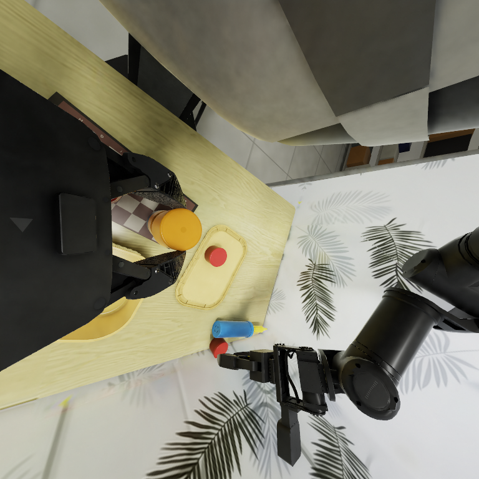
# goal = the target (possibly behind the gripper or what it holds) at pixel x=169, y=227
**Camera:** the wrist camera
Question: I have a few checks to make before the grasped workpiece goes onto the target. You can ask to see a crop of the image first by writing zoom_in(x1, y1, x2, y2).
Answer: zoom_in(120, 190, 220, 290)
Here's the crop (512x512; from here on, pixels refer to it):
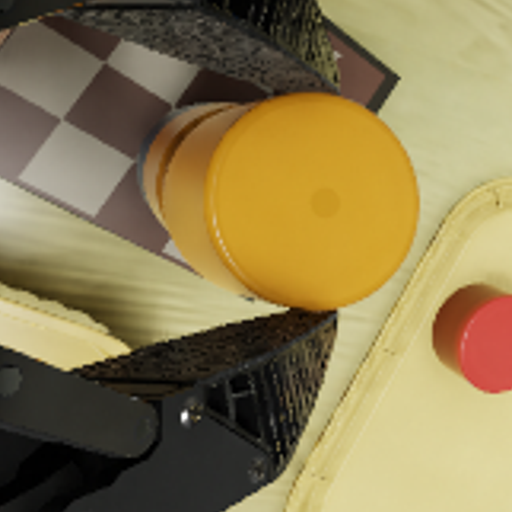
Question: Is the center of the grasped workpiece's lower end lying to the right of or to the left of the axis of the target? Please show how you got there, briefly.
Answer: Leading end at [269, 202], target at [253, 190]
Gap along the axis ≈ 38.0 mm
Pushed straight on, it lands at [239, 187]
Its miss has a component of 13.5 px left
Scale that way ≈ 3.35 px/mm
Offset = 13.5 / 3.35 = 4.0 mm
=> left
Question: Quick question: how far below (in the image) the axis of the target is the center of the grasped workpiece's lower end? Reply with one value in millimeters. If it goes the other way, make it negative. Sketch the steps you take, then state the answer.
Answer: Leading end at [269, 202], target at [253, 190]
Gap along the axis ≈ 38.0 mm
Pushed straight on, it lands at [239, 187]
Its miss has a component of 3.6 px toward the top of the picture
Scale that way ≈ 3.09 px/mm
Offset = 3.6 / 3.09 = 1.2 mm
=> -1.2
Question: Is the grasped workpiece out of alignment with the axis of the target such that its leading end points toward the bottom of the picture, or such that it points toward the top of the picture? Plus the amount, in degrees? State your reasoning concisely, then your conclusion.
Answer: Leading end at [269, 202]
30 mm back along its center line: [313, 202]
If it were straight, that would be at [299, 216]
The difference has a component of 12.2 px toward the top of the picture
At about 3.94 px/mm, that's 12.2 / 3.94 = 3.1 mm
Its rear end leans asin(3.1 / 30) = 6° that way, so its leading end points toward the bottom of the picture
=> down, 6°
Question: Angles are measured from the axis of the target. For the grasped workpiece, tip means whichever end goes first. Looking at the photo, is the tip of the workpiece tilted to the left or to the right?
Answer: To the left.
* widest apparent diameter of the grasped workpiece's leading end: 199 px
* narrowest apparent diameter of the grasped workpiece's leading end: 190 px
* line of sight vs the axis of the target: 14°
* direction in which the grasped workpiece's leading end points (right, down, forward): [-0.70, -0.06, 0.71]
